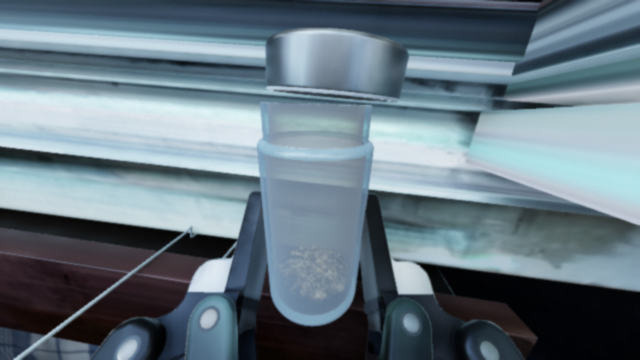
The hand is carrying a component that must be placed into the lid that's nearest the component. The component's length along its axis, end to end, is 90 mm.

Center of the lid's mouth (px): (332, 95)
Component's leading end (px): (316, 103)
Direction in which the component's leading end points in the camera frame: [0.02, -0.93, -0.36]
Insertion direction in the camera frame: [0.08, -0.93, -0.37]
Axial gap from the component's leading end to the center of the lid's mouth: 2.9 mm
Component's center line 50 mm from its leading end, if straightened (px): (307, 223)
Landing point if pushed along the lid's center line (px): (317, 94)
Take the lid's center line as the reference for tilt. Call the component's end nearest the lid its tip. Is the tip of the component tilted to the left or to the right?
The tip is tilted to the left.
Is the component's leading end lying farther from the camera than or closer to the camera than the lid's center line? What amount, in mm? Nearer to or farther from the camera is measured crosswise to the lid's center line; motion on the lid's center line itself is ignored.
Can't tell exactly from this view: somewhere between 19.0 mm closer and 10.0 mm farther. A closer look or another angle would help.
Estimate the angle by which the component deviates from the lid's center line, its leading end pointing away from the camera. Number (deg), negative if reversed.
0
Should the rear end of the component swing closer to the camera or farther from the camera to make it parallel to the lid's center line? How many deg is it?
0°
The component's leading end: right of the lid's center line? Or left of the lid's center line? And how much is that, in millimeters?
Left, 5.2 mm
